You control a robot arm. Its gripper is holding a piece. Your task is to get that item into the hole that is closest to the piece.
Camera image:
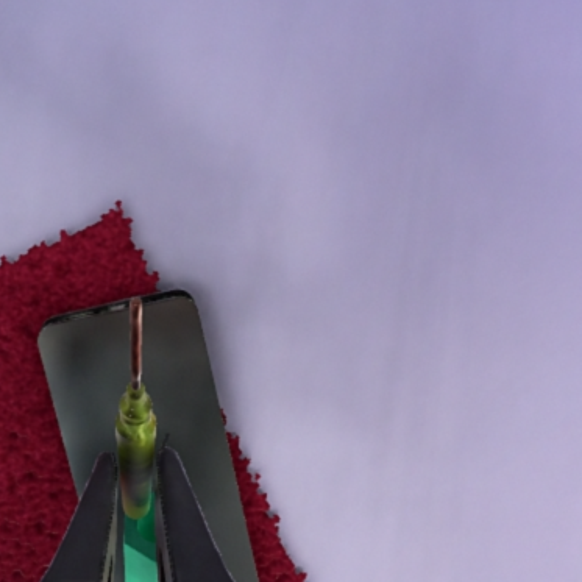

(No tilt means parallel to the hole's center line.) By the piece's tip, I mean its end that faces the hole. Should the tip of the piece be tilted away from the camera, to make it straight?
No
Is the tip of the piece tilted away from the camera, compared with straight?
Yes
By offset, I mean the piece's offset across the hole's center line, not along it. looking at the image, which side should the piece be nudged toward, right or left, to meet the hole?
right
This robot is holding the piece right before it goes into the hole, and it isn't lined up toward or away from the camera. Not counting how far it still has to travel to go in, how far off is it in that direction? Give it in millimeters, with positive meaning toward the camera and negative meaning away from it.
-2.0 mm
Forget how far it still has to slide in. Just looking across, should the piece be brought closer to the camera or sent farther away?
closer
